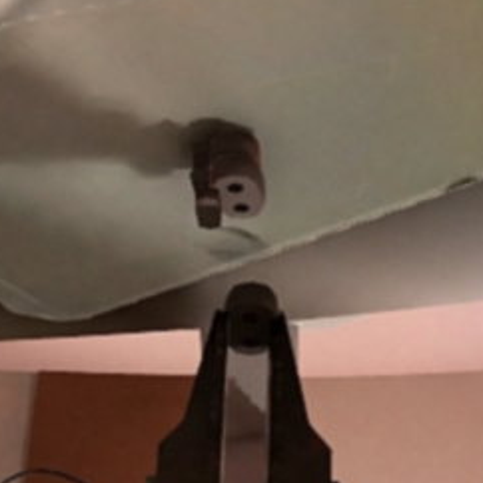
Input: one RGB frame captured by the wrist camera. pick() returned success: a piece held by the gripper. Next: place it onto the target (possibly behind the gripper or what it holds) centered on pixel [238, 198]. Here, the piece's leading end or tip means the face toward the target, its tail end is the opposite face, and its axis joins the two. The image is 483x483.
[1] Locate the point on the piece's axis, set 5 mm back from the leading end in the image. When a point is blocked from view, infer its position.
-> [250, 324]

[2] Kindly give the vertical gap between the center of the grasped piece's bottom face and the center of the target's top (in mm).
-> 25.2

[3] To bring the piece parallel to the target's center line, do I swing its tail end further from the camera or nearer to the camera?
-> further

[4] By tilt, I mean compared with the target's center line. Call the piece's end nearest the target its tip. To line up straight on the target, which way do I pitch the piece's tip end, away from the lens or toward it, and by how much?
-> Toward the lens, 20°

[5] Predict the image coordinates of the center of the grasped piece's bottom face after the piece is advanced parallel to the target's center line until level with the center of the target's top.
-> [251, 223]

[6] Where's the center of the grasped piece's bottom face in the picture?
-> [251, 309]

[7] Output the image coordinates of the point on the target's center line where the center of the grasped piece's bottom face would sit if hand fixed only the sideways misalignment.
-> [237, 288]

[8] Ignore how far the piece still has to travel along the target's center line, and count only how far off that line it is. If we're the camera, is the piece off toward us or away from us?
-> away from us

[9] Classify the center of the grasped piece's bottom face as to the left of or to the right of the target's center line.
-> right

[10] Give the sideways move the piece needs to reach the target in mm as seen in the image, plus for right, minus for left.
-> -3.4 mm

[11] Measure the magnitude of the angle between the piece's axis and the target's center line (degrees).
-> 20
